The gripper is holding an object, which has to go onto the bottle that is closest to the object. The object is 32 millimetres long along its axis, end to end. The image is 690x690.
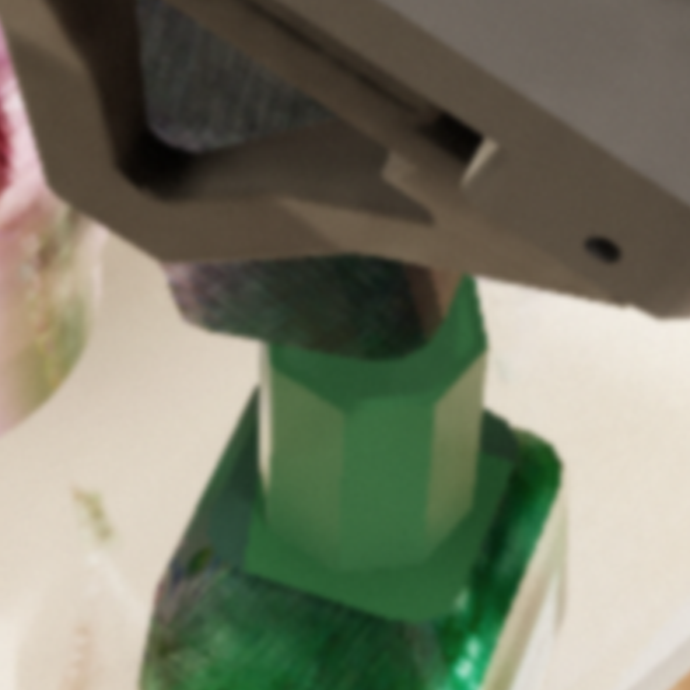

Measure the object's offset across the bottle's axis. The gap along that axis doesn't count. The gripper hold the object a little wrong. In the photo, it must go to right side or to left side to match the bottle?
Right side

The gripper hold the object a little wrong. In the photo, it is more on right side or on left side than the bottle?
Left side

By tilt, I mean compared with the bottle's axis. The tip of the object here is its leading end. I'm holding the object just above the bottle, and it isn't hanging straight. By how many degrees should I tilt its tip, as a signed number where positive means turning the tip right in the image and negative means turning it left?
-13°

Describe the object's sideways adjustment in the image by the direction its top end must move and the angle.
Right, 13°

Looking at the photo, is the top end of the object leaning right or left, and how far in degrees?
Left, 13°

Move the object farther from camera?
No

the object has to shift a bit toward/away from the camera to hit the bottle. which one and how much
toward, 4.6 mm

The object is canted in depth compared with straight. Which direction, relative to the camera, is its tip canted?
Away from the camera

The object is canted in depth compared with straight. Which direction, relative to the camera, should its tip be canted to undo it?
Toward the camera
